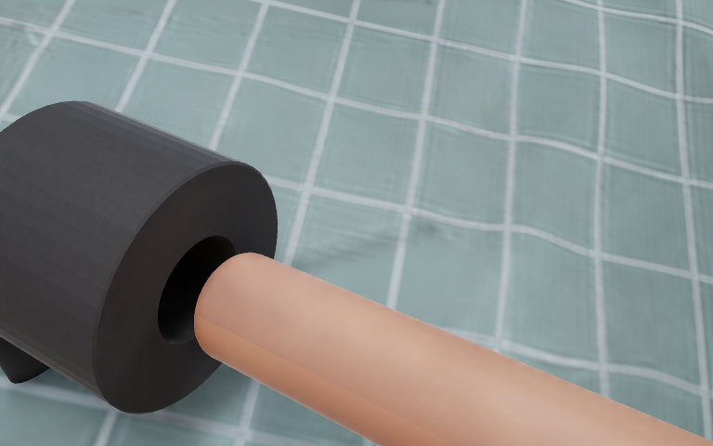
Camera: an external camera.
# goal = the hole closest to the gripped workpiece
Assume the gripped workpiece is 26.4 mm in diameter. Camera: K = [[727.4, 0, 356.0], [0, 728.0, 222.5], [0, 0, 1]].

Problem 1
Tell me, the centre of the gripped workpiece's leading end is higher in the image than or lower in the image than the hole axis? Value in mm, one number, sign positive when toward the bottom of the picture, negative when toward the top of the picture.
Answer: -1

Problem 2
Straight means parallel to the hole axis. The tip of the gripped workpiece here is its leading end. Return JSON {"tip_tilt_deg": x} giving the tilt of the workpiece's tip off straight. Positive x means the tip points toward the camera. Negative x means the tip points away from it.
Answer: {"tip_tilt_deg": -8}

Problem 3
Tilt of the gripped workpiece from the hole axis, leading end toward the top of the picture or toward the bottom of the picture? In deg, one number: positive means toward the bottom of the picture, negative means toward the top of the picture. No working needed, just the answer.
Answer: 1

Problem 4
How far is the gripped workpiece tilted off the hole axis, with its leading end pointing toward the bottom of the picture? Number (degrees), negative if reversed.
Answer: 1
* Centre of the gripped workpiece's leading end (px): (228, 301)
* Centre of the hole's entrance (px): (199, 290)
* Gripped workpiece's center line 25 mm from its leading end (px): (310, 339)
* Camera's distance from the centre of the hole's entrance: 18.1 cm
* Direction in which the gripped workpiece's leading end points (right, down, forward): [-0.82, -0.29, 0.50]
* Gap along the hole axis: 8 mm
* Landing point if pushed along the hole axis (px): (201, 287)
